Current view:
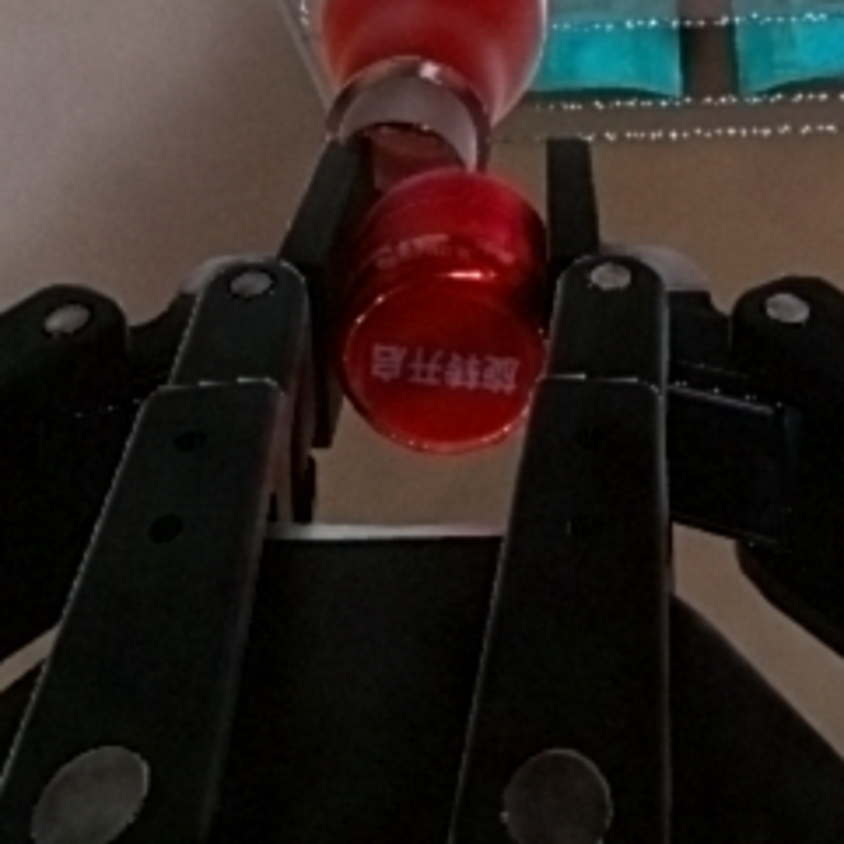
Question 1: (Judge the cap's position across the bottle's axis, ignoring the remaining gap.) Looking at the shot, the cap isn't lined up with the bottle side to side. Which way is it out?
Right

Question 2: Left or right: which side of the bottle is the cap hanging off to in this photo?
right

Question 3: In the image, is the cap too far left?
No

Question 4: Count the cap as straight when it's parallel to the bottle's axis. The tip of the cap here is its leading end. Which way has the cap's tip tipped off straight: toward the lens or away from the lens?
Toward the lens, by 6°.

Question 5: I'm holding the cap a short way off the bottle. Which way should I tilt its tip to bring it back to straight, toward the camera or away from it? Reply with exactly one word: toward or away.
away

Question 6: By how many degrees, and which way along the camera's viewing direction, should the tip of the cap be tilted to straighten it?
6° away from the camera
